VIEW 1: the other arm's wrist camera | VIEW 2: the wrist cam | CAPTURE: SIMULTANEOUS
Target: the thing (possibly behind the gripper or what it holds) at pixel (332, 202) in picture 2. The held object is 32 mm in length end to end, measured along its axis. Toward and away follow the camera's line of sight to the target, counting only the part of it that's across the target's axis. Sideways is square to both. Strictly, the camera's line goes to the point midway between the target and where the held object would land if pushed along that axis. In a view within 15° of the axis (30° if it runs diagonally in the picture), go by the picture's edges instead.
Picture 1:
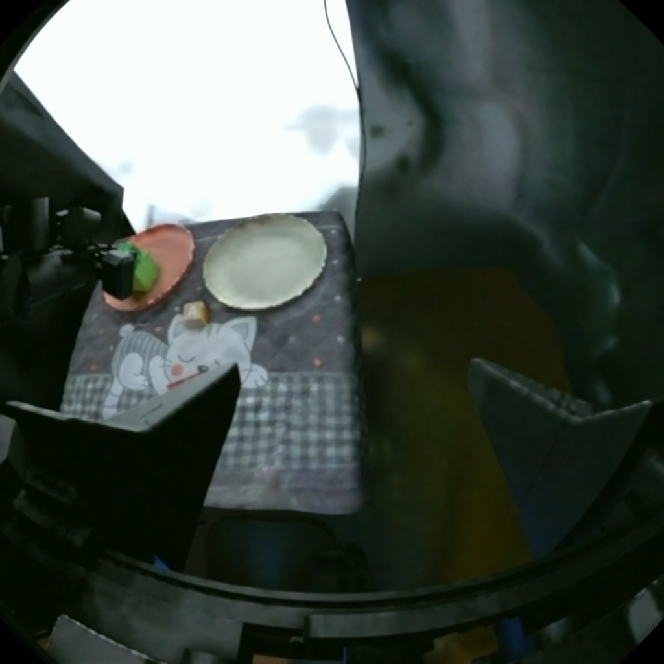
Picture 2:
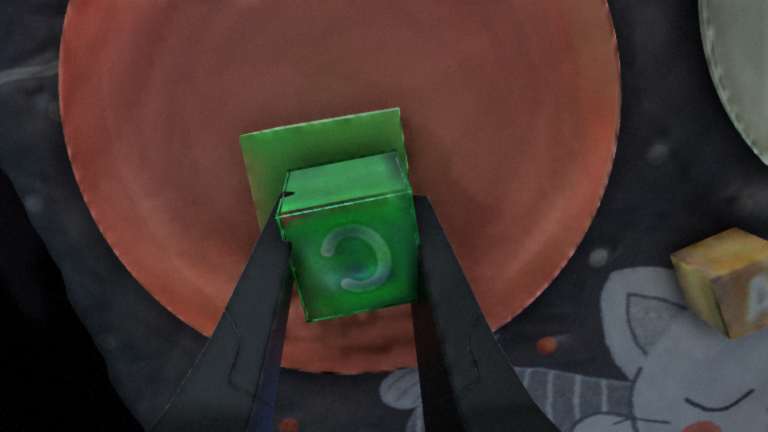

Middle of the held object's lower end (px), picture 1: (132, 260)
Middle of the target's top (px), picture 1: (131, 261)
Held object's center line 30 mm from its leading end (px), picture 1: (123, 251)
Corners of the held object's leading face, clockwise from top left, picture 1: (128, 251), (142, 252), (135, 269), (122, 268)
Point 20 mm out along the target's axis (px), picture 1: (126, 254)
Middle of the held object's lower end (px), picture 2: (352, 207)
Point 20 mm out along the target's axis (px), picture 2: (324, 219)
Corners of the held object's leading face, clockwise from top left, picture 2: (286, 168), (396, 147), (411, 242), (312, 262)
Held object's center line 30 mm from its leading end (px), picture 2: (356, 256)
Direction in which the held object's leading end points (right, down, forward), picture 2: [-0.09, -0.42, 0.90]
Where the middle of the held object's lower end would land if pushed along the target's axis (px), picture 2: (353, 202)
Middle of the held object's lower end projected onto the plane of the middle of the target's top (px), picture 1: (133, 262)
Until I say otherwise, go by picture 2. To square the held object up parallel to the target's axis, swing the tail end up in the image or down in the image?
Up
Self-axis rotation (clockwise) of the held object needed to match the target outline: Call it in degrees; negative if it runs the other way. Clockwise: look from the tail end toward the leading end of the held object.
1
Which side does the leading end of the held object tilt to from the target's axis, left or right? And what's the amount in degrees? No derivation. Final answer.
Left, 6°
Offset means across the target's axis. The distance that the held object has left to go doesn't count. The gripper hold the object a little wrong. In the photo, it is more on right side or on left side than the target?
Right side
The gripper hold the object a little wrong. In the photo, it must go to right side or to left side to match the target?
Left side
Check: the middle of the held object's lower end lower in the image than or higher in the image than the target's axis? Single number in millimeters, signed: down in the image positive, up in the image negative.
0
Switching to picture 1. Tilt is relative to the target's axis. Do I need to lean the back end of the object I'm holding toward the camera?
No.
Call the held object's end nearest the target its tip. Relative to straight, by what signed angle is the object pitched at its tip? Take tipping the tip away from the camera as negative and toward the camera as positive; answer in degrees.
-9°
